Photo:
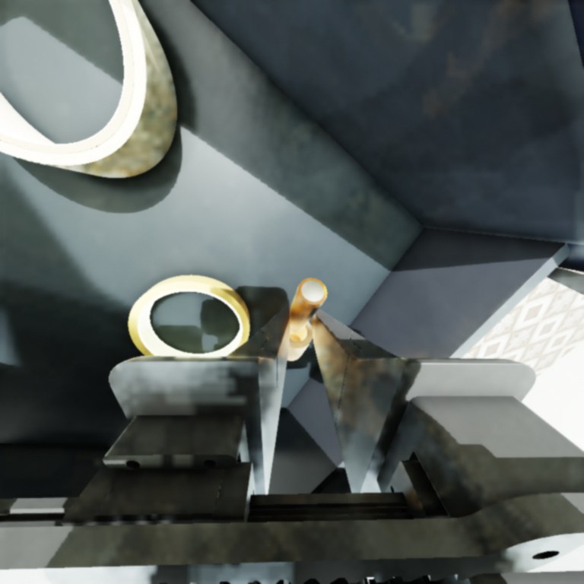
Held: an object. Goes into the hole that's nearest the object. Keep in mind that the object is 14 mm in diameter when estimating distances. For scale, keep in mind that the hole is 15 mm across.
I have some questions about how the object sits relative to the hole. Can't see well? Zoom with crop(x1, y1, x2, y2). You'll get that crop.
crop(240, 270, 340, 370)
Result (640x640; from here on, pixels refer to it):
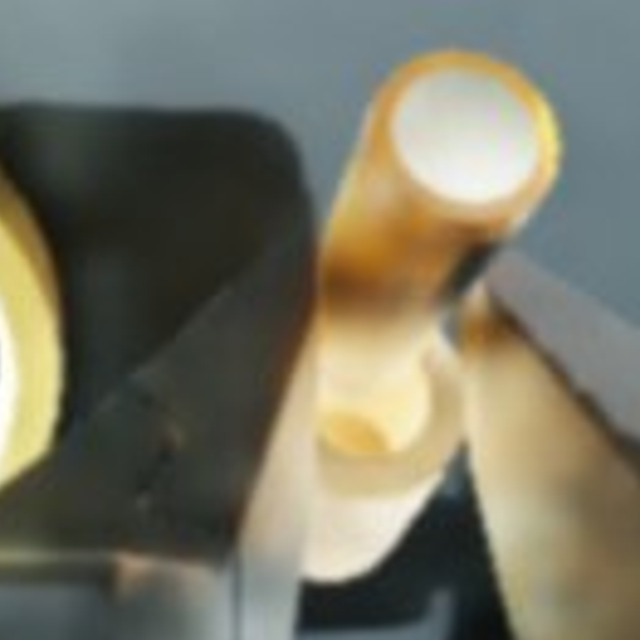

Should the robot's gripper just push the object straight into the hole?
Not yet. Swing the object's back end 4 degrees to the left and 3 degrees further from the camera, pivoting on its leading end. Shift the object 4 mm to the right and 2 mm nearer to the camera. Then push it straight in.
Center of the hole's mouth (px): (366, 393)
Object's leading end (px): (354, 334)
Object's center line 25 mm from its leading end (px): (397, 255)
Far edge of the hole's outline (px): (386, 337)
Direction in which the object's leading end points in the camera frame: [-0.14, 0.44, 0.89]
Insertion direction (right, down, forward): [-0.10, 0.51, 0.85]
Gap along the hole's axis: 10 mm
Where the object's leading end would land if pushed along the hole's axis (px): (344, 366)
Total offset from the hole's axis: 4 mm
